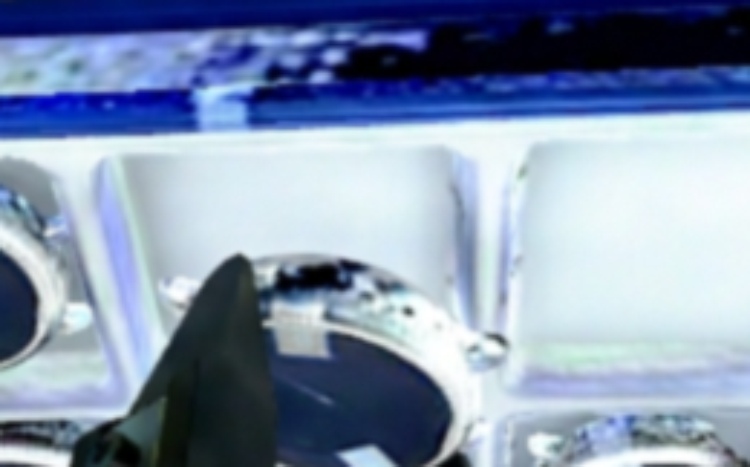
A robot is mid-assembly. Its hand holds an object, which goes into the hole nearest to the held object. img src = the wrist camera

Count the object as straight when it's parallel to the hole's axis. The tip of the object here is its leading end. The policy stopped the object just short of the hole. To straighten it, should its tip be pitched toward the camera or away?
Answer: Its tip should be pitched away from the camera.

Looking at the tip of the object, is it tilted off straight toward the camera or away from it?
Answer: Toward

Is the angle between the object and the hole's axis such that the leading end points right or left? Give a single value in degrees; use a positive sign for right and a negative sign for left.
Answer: 8

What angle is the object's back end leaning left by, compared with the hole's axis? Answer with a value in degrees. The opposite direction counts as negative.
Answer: 8

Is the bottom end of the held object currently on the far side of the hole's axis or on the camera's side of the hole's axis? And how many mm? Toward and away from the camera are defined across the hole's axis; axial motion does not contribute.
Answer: 7.6 mm to the camera's side

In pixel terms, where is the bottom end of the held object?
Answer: (335, 338)

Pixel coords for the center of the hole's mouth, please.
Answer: (293, 283)

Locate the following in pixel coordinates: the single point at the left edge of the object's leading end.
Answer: (199, 312)

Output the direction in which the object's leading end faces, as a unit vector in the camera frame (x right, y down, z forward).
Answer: [0.19, -0.69, 0.69]

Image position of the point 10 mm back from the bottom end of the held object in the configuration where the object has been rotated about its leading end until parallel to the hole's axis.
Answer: (332, 392)

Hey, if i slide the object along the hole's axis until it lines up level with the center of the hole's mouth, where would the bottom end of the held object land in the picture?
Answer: (340, 254)

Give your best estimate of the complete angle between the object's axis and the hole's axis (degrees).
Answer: 9

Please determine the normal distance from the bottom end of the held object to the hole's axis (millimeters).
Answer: 10.5
